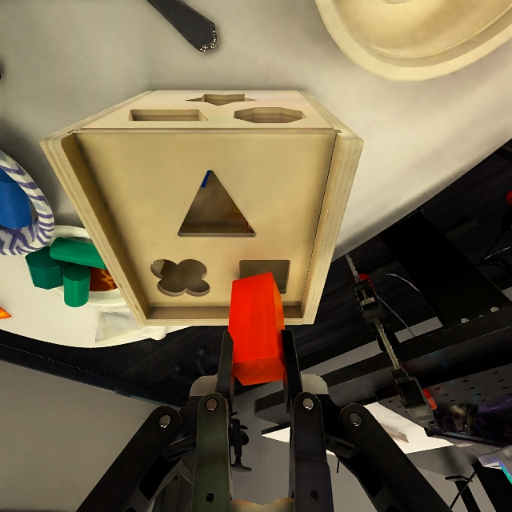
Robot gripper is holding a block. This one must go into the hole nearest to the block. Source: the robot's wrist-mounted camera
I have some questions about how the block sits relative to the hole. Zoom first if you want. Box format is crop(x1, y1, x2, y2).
crop(150, 210, 330, 390)
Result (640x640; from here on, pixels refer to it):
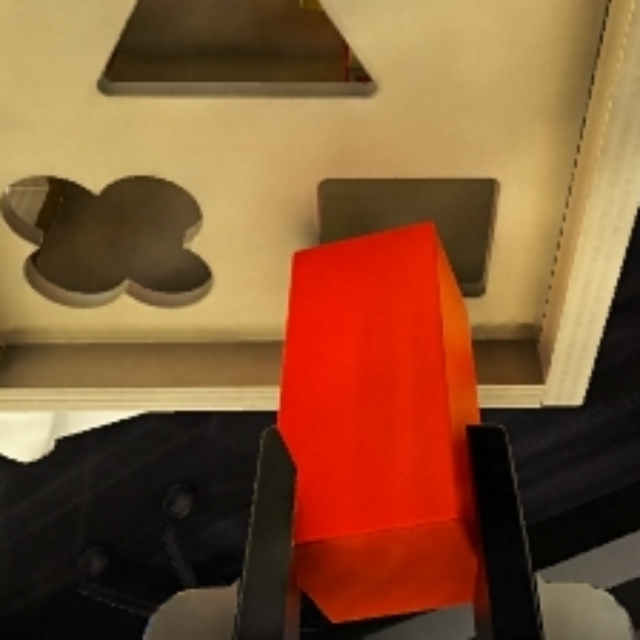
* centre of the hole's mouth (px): (406, 242)
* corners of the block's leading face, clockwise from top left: (291, 250), (432, 217), (468, 309), (339, 336)
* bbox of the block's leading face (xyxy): [291, 217, 468, 336]
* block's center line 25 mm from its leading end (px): (385, 383)
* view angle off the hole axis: 46.3°
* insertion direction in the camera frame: [-0.01, -0.66, 0.75]
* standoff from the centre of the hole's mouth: 4 mm
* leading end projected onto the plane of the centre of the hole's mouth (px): (382, 265)

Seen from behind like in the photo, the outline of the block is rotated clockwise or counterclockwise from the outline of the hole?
counterclockwise

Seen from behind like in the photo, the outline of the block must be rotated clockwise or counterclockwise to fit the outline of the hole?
clockwise

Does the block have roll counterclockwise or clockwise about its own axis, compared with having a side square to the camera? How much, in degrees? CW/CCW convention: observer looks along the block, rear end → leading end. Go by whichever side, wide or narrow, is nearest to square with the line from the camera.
16.3° counterclockwise

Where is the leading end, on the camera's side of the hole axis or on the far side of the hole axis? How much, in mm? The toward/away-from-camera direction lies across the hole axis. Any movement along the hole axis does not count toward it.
7 mm to the far side

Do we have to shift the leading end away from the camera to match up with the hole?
no

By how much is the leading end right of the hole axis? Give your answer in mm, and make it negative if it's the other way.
-5

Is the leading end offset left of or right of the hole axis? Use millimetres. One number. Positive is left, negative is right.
5

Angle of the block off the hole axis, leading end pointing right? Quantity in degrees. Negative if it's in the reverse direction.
-0.3

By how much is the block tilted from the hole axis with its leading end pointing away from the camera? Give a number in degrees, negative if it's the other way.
0.4
